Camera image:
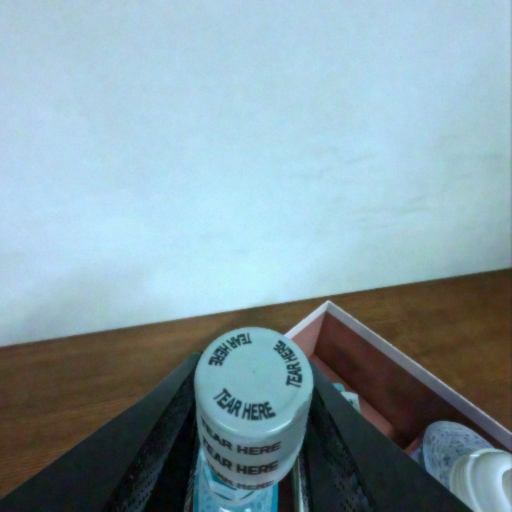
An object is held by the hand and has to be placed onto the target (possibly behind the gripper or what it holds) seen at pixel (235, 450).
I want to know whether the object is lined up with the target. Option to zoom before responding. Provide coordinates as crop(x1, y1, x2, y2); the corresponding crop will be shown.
crop(160, 322, 350, 512)
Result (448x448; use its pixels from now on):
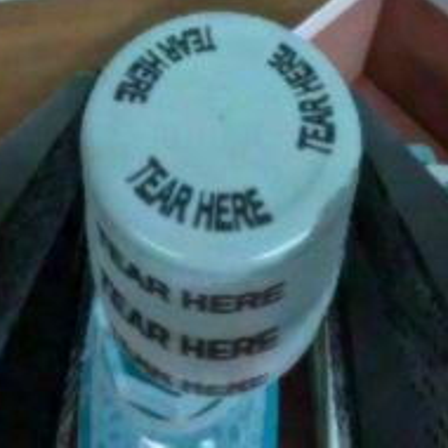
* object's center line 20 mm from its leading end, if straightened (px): x=216, y=197
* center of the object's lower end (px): x=214, y=255
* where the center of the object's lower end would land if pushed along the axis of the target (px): x=213, y=305
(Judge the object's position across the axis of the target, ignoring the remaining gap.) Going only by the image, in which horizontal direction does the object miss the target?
Rightward
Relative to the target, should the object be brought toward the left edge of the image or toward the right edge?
It should be brought toward the left edge.
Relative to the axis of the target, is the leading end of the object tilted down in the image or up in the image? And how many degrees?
7 degrees down
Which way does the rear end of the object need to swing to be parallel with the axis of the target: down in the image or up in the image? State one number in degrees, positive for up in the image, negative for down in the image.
-7
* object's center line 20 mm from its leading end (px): x=218, y=175
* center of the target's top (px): x=176, y=303
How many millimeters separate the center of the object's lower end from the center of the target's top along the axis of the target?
Unclear from nearly end-on: about 20 to 34 mm. A side view would help.
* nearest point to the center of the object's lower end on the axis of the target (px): x=171, y=252
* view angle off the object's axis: 24 degrees
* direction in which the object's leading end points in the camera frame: [-0.04, 0.84, 0.55]
